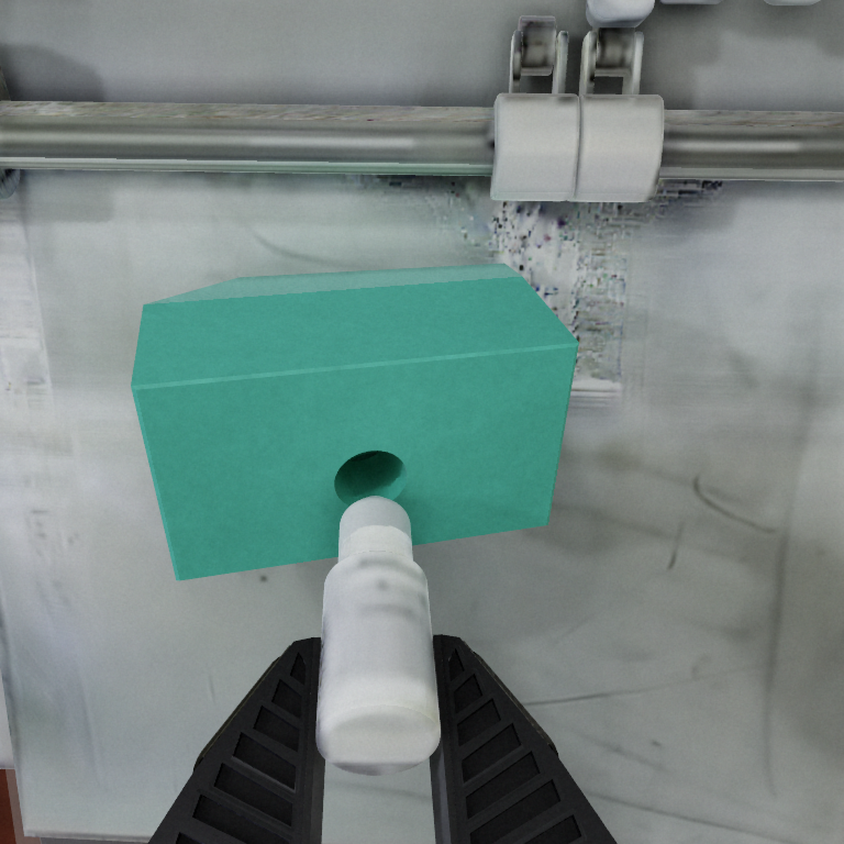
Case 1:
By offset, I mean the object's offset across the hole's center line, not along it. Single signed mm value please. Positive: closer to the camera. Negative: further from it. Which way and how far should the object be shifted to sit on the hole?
4.4
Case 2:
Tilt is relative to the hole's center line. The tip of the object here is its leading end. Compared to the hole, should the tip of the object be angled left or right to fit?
Left.
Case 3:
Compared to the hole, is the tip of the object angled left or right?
Right.
